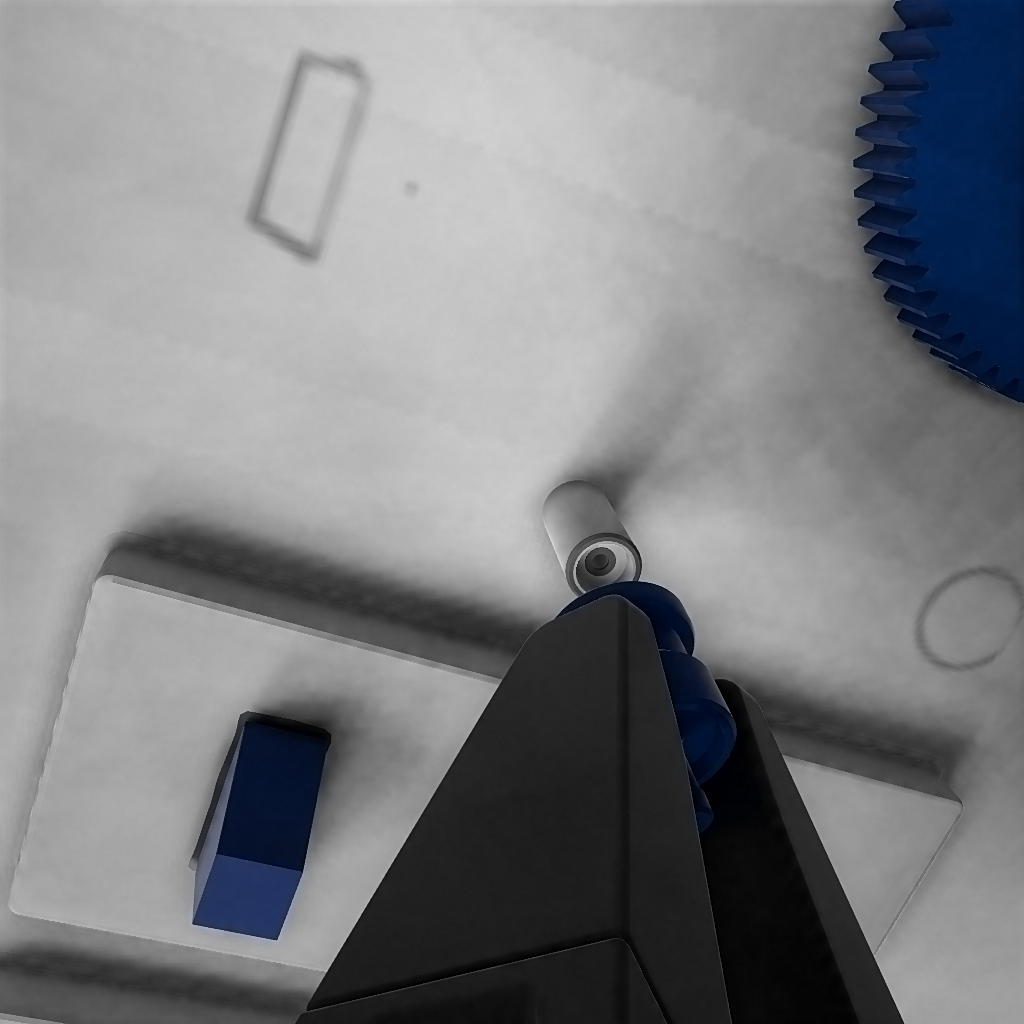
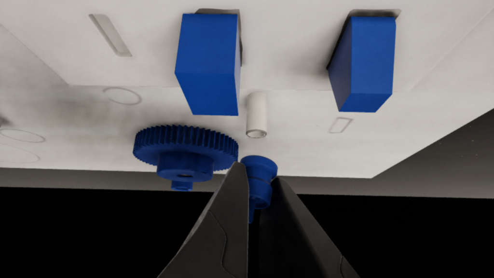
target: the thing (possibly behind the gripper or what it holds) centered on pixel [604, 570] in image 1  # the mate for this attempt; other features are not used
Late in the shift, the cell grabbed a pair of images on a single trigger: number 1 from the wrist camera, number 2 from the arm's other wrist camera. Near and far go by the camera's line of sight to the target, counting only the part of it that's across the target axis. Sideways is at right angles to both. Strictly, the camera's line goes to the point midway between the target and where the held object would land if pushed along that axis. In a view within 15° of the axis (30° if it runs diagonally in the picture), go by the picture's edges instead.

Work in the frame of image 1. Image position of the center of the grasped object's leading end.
(613, 635)

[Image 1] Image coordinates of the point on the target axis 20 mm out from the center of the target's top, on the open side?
(651, 664)

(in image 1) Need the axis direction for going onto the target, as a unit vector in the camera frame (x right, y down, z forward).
[-0.13, -0.37, 0.92]

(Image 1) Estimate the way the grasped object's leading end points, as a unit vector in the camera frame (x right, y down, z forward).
[-0.21, -0.59, 0.78]

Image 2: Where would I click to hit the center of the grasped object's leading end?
(259, 164)

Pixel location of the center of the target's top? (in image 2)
(256, 134)

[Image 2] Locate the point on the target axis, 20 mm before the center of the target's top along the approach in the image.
(255, 184)

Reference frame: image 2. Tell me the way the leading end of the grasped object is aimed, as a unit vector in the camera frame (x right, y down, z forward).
[0.20, -0.83, 0.52]

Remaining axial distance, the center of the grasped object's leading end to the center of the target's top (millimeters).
12.6 mm

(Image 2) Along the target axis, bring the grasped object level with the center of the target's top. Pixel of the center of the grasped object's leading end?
(259, 133)

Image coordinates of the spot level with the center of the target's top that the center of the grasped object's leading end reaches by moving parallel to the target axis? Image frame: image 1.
(588, 579)

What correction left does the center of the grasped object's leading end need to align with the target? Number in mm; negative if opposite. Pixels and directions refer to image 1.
-2.0

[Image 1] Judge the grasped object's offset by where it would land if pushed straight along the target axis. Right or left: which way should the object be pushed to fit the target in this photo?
It should be pushed to the right.

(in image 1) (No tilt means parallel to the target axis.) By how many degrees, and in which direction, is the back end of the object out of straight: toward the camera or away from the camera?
15°, away from the camera
